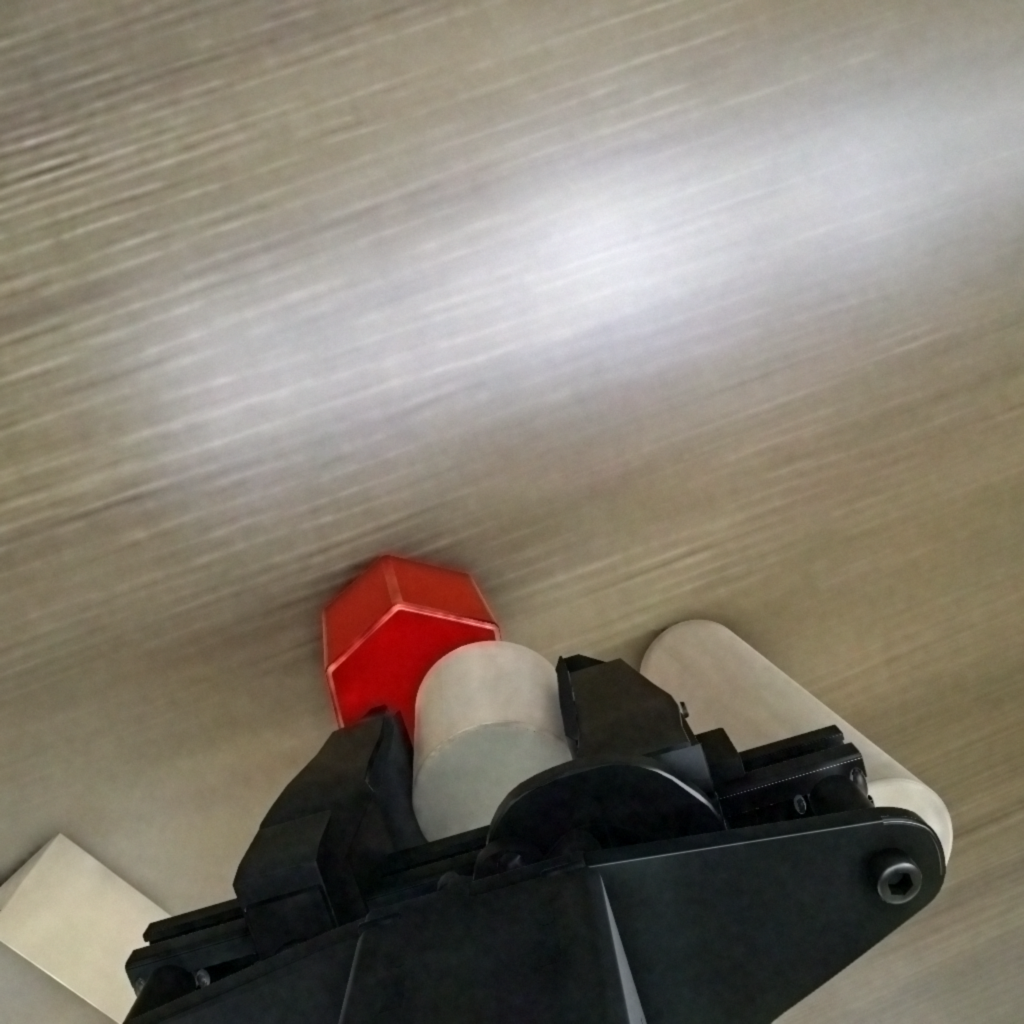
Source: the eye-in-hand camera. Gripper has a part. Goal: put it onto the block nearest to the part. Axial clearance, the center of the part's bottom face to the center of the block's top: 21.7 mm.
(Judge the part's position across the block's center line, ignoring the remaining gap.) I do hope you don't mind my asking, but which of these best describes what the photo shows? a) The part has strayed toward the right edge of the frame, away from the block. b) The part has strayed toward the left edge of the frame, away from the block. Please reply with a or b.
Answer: a
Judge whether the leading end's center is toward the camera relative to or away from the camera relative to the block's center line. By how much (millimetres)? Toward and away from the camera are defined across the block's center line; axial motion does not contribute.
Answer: 2 mm toward
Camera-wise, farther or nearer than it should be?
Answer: Nearer
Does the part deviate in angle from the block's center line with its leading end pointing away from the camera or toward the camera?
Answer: Toward
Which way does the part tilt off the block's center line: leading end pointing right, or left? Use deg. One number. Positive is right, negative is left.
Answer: 9
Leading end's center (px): (492, 707)
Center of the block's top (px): (422, 693)
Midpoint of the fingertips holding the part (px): (496, 741)
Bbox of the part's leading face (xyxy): [415, 639, 567, 772]
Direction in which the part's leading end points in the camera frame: [-0.07, -0.33, 0.94]
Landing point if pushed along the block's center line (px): (474, 665)
